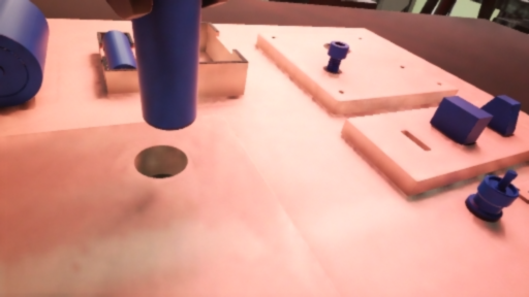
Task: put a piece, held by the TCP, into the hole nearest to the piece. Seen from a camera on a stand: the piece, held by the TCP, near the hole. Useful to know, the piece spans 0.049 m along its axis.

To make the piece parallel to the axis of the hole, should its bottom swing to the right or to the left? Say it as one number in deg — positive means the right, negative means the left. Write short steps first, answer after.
Bottom at (170, 114)
30 mm back along its center line: (166, 15)
If it were straight, that would be at (168, 9)
The difference has a component of 2.4 px to the left
At about 4.38 px/mm, that's 2.4 / 4.38 = 0.5 mm
Its upper end leans asin(0.5 / 30) = 1° that way, so its bottom points to the right
Final answer: -1
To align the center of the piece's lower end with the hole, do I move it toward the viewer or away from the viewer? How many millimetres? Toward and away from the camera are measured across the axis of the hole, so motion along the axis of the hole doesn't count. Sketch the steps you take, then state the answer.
Bottom at (170, 114), hole at (161, 160)
Gap along the axis ≈ 19.9 mm
Pushed straight in, it lands at (170, 164)
Its miss has a component of 4.1 px toward the viewer
Scale that way ≈ 1.91 px/mm
Offset = 4.1 / 1.91 = 2.1 mm
Final answer: Away, 2.1 mm
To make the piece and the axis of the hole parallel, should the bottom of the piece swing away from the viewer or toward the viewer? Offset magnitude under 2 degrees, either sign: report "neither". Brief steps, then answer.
If it were straight, the piece would be seen about 58° from end-on
It's seen about 50° from end-on
Its upper end leans 58 - 50 = 8° toward the viewer, so its bottom points away from the viewer
Final answer: Toward
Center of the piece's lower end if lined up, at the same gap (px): (159, 110)
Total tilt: 8 degrees
